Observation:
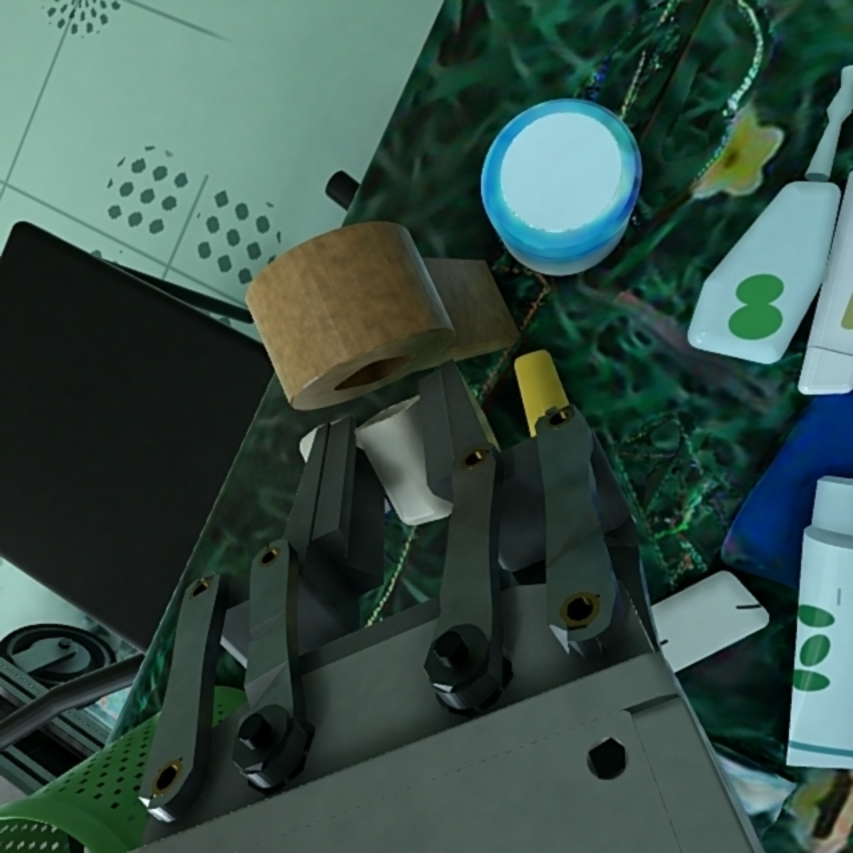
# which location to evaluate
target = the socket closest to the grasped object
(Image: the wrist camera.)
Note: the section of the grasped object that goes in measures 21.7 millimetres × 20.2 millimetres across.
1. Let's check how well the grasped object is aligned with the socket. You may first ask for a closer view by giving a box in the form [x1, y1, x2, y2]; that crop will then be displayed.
[230, 280, 520, 570]
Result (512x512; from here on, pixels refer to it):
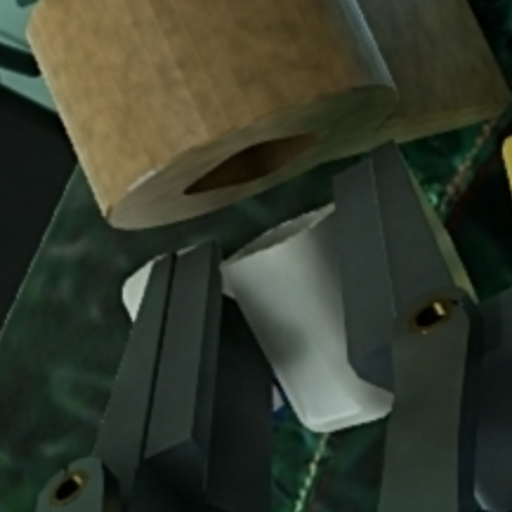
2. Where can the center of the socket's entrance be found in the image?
(255, 163)
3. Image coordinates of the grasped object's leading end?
(282, 231)
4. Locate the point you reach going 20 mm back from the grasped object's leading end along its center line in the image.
(335, 331)
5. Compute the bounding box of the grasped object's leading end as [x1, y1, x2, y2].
[207, 192, 354, 273]
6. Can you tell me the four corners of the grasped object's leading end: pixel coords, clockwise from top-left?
(207, 273), (270, 228), (354, 192), (296, 235)
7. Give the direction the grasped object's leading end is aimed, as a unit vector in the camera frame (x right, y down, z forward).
[-0.46, -0.88, -0.15]
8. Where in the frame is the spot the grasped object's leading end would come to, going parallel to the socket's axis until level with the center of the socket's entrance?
(249, 159)
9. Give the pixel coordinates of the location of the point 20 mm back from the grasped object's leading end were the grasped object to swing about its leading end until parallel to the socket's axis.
(329, 337)
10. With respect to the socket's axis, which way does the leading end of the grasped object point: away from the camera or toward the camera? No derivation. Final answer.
toward
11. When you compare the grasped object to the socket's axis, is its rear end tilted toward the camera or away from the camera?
away
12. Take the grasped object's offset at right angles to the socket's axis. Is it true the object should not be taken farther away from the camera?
No
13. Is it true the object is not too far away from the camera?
Yes
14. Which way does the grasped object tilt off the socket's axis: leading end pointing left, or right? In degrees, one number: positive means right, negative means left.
-4
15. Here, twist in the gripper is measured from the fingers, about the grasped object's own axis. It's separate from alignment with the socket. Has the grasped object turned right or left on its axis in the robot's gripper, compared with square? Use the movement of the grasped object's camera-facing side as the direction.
left
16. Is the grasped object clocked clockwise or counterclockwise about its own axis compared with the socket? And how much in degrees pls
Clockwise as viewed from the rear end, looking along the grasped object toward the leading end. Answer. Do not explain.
7° clockwise
